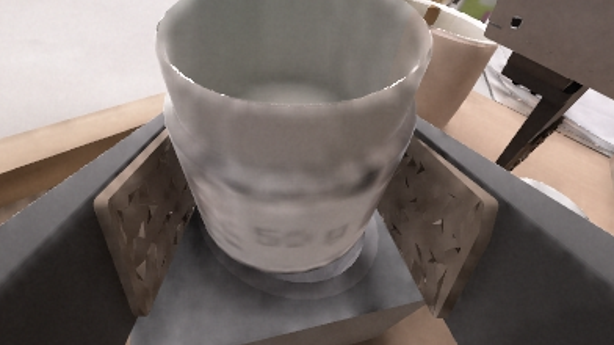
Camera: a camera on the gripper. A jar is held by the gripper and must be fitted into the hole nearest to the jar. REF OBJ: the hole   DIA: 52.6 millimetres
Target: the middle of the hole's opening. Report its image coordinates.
(291, 209)
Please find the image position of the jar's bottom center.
(284, 195)
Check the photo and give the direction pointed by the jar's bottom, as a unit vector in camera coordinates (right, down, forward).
[0.01, 0.58, 0.81]
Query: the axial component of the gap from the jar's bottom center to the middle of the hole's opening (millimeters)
10
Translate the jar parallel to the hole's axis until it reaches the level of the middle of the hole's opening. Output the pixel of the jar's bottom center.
(277, 215)
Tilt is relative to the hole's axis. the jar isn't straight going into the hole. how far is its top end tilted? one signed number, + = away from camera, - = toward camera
-11°
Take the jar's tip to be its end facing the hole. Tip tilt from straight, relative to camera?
11° away from the camera.
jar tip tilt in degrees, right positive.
10
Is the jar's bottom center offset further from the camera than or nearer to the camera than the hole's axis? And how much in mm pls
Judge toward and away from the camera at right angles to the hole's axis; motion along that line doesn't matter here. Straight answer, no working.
5 mm nearer
